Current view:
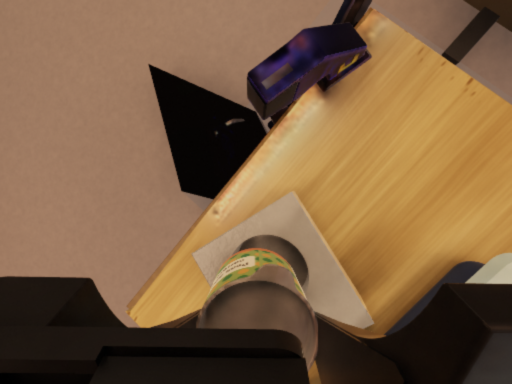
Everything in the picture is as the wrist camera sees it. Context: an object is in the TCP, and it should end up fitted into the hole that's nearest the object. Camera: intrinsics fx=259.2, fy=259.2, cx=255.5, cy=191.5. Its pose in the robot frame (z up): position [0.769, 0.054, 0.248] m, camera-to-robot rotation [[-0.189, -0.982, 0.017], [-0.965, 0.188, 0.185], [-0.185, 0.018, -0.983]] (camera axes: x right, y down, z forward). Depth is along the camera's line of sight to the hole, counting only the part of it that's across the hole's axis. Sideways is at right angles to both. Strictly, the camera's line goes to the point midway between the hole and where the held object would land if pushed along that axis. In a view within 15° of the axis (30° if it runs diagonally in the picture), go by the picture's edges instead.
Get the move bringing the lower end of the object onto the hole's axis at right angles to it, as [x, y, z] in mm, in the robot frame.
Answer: [3.7, -6.8, 0.0]

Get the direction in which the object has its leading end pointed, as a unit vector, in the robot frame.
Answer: [0.09, 0.18, -0.98]

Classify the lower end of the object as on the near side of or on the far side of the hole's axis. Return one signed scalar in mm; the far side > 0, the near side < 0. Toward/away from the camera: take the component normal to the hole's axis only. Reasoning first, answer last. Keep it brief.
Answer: Leading end at (255, 288), hole at (267, 275)
Gap along the axis ≈ 15.7 mm
Pushed straight in, it lands at (259, 281)
Its miss has a component of 8.6 px to the far side
Scale that way ≈ 1.24 px/mm
Offset = 8.6 / 1.24 = 6.9 mm
Answer: +6.9

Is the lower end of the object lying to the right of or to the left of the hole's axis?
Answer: Left

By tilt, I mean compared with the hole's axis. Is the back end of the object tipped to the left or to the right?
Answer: right

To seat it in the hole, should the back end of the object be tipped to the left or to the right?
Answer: left

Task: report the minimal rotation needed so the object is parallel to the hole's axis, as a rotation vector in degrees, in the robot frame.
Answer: [-10, 5, 0]
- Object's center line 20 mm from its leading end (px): (256, 302)
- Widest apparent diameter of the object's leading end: 84 px
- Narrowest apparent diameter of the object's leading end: 80 px
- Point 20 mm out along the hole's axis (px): (263, 285)
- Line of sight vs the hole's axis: 21 degrees
